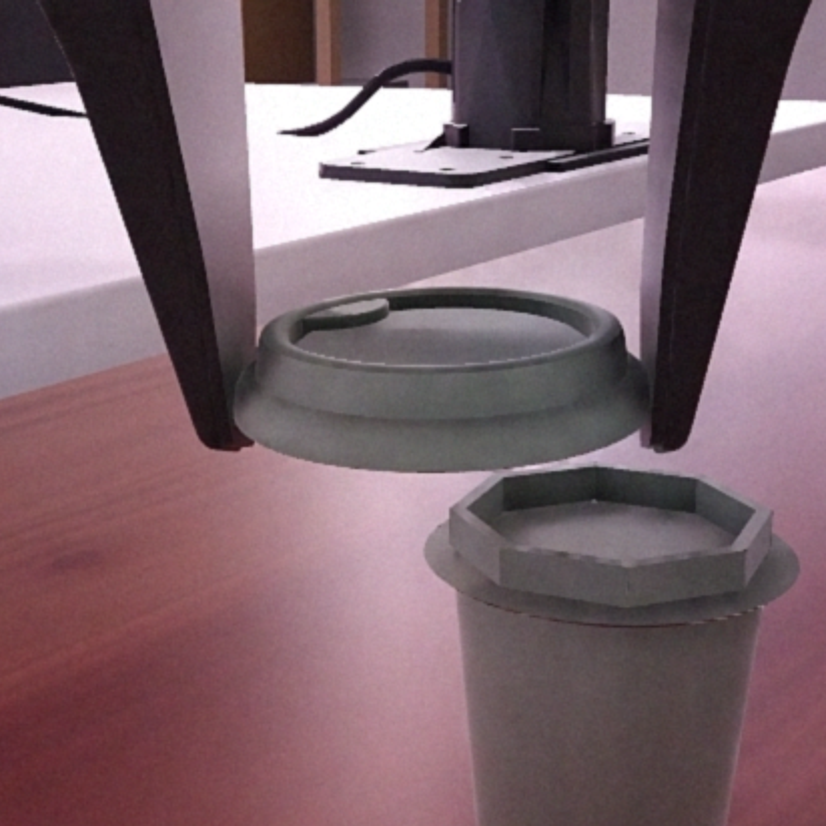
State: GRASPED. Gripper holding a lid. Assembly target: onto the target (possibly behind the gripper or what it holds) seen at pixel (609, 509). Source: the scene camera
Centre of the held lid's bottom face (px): (440, 405)
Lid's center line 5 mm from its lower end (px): (439, 350)
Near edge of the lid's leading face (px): (426, 474)
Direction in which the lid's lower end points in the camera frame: [0.05, 0.95, 0.30]
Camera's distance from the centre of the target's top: 15.4 cm
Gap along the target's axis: 13.9 mm
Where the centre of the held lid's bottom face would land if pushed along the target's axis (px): (439, 555)

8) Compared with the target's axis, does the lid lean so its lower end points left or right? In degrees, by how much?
Right, 1 deg

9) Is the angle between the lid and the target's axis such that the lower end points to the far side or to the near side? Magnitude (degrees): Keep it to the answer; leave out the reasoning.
Far side, 1 deg

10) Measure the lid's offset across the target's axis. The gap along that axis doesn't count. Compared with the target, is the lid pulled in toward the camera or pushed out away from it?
Pulled in
